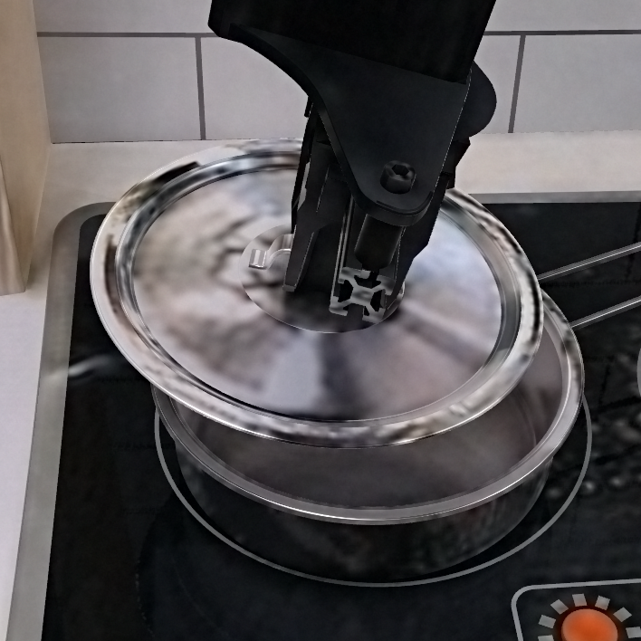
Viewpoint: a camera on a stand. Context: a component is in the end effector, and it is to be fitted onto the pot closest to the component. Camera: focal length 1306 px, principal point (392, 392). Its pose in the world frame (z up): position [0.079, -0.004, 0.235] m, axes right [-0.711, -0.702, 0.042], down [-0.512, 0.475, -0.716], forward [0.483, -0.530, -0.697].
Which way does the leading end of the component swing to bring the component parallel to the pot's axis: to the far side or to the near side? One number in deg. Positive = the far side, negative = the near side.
-2
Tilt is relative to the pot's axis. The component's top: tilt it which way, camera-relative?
Away from the camera.
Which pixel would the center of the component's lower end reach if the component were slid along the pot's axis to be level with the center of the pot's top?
(319, 337)
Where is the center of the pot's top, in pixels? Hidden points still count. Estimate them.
(368, 353)
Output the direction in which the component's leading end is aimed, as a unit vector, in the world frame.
[0.11, 0.06, -0.99]
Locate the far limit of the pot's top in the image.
(368, 222)
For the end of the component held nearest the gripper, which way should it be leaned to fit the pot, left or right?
left
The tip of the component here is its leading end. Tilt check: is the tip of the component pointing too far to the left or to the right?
left
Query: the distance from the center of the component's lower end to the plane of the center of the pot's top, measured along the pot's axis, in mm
15
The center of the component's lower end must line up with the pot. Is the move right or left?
right
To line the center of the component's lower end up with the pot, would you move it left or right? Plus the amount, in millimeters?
11 mm right
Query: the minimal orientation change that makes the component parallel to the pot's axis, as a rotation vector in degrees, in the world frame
[-4, 6, 0]
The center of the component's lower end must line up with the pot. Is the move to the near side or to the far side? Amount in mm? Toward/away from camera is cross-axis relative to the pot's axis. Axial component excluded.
5 mm to the near side
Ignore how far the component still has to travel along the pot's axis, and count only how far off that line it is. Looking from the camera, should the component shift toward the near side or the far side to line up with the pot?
Near side
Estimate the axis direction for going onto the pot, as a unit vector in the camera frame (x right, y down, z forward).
[-0.04, 0.72, 0.70]
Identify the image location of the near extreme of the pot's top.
(367, 521)
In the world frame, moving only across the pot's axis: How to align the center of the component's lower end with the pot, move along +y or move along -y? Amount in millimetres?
4 mm -y
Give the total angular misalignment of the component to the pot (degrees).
7
